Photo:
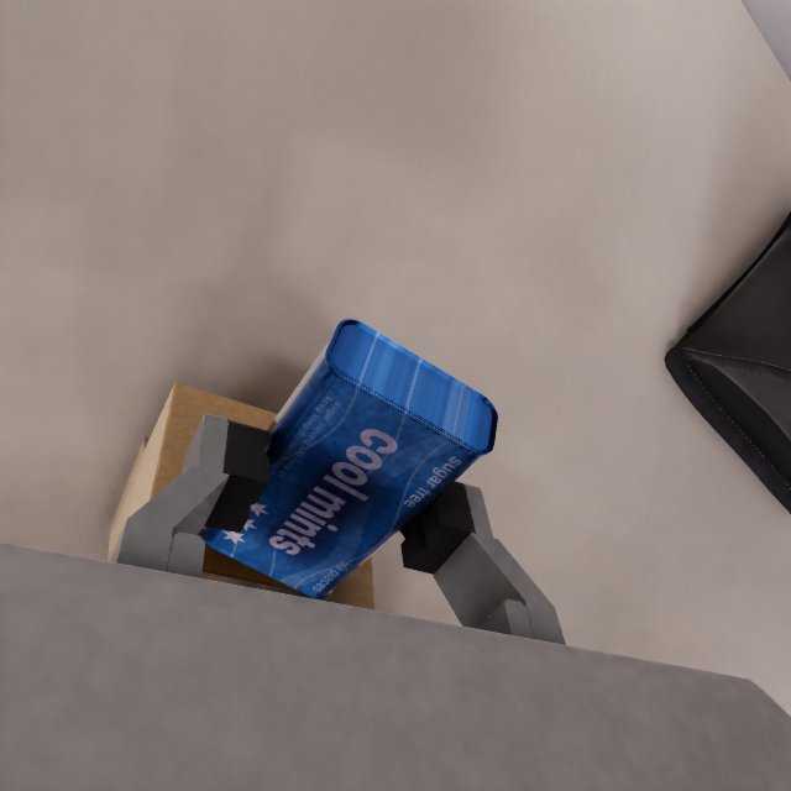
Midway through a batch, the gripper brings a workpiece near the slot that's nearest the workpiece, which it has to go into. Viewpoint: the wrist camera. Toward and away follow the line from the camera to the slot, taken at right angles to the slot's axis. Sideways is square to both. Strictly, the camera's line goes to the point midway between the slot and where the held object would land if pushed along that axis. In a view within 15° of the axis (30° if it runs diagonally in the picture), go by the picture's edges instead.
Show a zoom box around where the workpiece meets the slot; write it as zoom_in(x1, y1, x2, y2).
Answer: zoom_in(60, 250, 480, 670)
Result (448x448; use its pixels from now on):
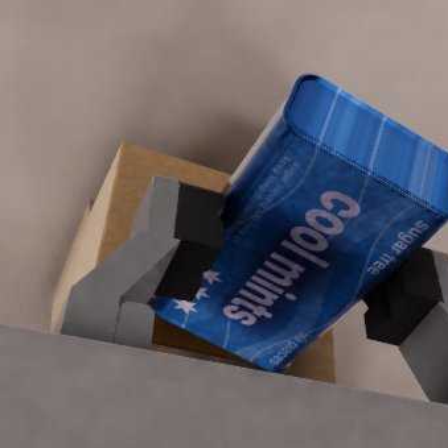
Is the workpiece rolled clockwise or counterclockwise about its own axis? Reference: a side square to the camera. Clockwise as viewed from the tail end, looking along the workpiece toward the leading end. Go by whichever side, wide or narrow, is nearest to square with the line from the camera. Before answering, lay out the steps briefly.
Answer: Across its leading end, its midline runs from [157, 283] to [293, 351]
Square to the camera, that would run from [169, 267] to [284, 369]
So it's rolled about 17° counterclockwise
So: Counterclockwise
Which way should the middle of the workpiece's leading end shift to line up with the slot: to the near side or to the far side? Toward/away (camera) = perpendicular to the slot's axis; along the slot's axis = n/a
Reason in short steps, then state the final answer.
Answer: Leading end at [226, 318], slot at [209, 323]
Gap along the axis ≈ 2.3 mm
Pushed straight in, it lands at [223, 322]
Its miss has a component of 8.5 px to the far side
Scale that way ≈ 3.13 px/mm
Offset = 8.5 / 3.13 = 2.7 mm
So: Near side
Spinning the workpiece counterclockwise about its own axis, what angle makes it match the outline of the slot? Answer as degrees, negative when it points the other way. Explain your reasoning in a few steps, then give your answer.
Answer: Across its leading end, its midline runs from [157, 283] to [293, 351]
Matched to the slot, that would run from [151, 300] to [296, 334]
So it's rolled about 15° clockwise
So: 15
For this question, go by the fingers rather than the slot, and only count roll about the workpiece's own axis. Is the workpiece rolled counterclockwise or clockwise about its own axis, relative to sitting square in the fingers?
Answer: Clockwise
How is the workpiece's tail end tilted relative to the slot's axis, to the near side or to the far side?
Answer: Near side
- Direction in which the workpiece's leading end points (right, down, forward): [-0.50, 0.57, 0.65]
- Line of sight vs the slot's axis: 38 deg
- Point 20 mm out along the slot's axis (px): [239, 280]
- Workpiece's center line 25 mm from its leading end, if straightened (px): [266, 263]
